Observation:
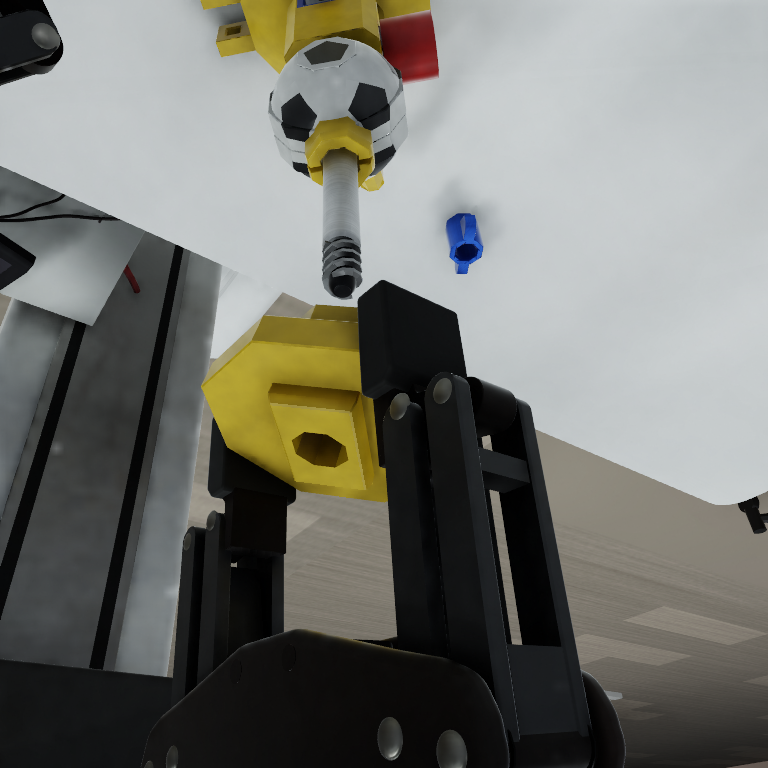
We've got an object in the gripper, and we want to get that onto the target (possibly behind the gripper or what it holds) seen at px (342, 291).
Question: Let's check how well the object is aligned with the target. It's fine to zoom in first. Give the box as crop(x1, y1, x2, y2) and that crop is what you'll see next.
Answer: crop(220, 160, 530, 470)
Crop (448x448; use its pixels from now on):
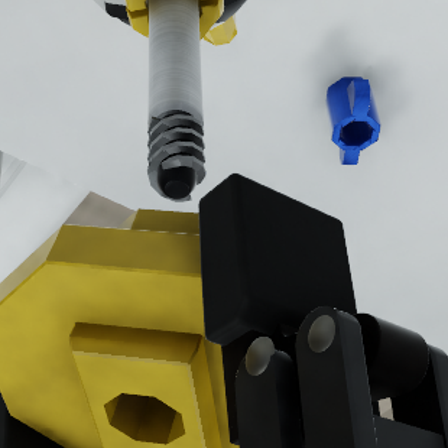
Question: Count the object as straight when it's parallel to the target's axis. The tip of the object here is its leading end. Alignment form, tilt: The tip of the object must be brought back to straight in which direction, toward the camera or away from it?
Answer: The tip must be brought back 4° toward the camera.
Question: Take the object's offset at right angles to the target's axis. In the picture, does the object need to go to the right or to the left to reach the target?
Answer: It needs to go to the left.
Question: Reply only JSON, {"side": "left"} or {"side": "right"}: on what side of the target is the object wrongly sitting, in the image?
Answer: {"side": "right"}
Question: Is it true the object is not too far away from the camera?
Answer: Yes
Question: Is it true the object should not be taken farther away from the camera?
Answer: No
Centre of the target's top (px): [176, 189]
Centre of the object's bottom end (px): [190, 279]
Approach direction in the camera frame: [-0.05, -0.80, 0.60]
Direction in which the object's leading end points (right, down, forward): [0.20, -0.74, 0.64]
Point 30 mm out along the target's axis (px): [179, 328]
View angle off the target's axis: 45°
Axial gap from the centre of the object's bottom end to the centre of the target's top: 25 mm
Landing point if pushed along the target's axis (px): [187, 163]
